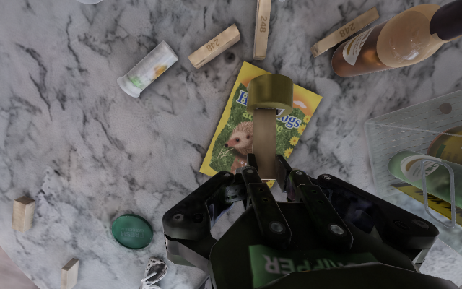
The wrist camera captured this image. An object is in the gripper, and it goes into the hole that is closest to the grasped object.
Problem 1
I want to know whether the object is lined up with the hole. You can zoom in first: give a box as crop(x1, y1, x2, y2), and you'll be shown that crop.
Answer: crop(210, 80, 330, 200)
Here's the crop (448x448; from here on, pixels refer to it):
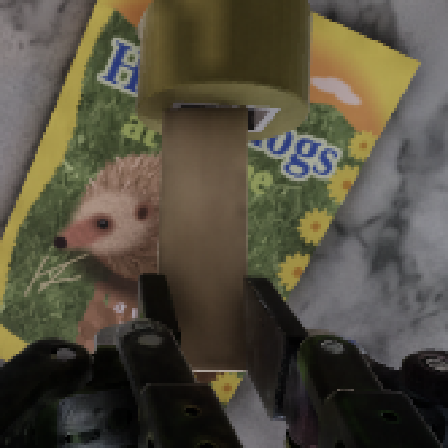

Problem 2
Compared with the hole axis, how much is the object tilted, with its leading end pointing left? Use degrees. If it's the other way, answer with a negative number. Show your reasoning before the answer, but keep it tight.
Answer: Leading end at (202, 117)
50 mm back along its center line: (204, 278)
If it were straight, that would be at (193, 279)
The difference has a component of 11.4 px right
At about 3.5 px/mm, that's 11.4 / 3.5 = 3.3 mm
Its rear end leans asin(3.3 / 50) = 4° that way, so its leading end points left
So: 4

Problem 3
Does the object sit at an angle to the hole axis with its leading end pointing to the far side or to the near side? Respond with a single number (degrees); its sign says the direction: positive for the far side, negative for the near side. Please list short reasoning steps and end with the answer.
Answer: If it were straight, the object would be seen about 69° from end-on
It's seen about 65° from end-on
Its rear end leans 69 - 65 = 4° to the near side, so its leading end points to the far side
So: 4

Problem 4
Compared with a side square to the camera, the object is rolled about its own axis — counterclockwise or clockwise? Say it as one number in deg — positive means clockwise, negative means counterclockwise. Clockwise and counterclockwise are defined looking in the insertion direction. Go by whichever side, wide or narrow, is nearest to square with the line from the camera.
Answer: 4

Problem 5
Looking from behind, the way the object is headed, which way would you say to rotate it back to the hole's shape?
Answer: Clockwise.

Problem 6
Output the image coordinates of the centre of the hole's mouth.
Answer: (219, 117)

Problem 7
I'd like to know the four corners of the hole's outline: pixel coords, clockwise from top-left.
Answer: (181, 103), (270, 109), (254, 129), (173, 123)

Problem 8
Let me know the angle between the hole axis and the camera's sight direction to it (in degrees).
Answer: 69

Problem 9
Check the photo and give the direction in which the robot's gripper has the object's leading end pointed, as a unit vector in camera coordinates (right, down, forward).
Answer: [0.04, -0.97, 0.23]

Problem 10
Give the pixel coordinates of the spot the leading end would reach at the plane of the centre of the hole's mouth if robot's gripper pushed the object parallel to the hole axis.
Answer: (203, 113)

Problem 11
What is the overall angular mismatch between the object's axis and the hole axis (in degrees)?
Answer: 5
